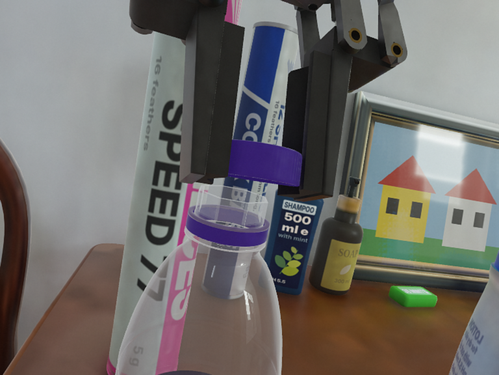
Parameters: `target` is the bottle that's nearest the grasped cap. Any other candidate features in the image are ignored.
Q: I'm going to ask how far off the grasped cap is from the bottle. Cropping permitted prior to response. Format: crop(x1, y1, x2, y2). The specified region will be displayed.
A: crop(160, 60, 350, 250)
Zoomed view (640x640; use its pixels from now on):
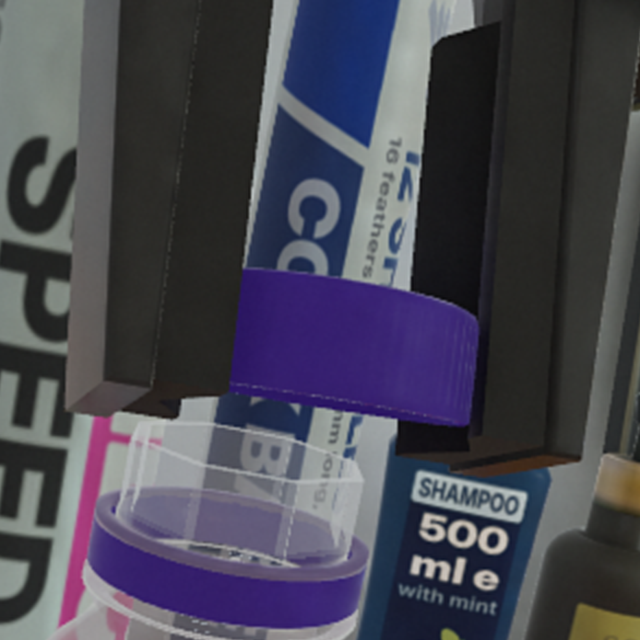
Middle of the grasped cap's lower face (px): (320, 403)
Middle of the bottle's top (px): (248, 450)
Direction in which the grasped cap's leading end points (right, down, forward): [-0.16, 0.99, -0.01]
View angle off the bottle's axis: 79°
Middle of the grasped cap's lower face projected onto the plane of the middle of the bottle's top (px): (308, 463)
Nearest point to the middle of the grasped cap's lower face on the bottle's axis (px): (259, 390)
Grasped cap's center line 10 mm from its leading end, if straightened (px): (338, 313)
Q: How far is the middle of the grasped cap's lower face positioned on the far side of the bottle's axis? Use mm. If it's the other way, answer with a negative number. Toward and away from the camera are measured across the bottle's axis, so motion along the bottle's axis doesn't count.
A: -0.6
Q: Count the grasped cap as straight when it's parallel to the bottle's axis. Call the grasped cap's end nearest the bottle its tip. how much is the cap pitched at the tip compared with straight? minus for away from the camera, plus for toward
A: +10°
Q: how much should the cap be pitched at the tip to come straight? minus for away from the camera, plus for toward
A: -10°
